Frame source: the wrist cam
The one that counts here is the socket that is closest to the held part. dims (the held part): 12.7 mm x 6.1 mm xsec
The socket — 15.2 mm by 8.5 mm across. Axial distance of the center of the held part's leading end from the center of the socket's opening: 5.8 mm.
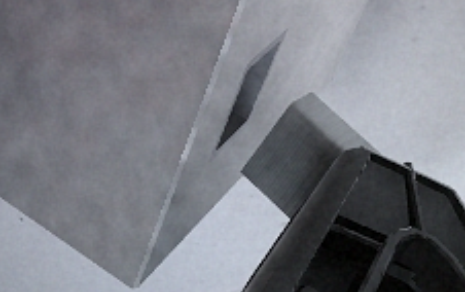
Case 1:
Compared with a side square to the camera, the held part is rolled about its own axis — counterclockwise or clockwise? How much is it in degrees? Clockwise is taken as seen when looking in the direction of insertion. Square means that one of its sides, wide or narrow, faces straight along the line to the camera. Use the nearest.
Counterclockwise, 30 degrees
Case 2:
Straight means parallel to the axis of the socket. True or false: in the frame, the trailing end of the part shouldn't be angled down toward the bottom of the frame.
True
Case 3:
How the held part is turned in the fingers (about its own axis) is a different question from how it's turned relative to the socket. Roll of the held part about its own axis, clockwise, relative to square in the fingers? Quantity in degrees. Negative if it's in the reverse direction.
7
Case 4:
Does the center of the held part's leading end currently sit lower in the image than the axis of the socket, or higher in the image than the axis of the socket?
Lower
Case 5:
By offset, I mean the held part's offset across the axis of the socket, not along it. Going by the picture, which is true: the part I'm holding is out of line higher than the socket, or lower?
lower
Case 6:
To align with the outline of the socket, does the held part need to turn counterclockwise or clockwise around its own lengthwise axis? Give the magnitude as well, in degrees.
Counterclockwise, 15 degrees
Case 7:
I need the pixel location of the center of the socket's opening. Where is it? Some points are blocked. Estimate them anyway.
(247, 96)
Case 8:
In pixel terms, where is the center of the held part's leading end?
(275, 132)
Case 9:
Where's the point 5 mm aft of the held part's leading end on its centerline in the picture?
(303, 158)
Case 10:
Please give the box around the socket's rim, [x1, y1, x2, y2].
[214, 40, 281, 153]
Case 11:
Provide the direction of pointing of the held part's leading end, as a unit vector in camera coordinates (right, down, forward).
[-0.75, -0.64, 0.19]
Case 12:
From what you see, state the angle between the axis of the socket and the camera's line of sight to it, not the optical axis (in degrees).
77 degrees
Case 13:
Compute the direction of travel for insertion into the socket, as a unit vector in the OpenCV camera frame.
[-0.85, -0.51, 0.15]
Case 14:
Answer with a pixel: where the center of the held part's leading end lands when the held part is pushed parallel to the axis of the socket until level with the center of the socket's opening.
(239, 108)
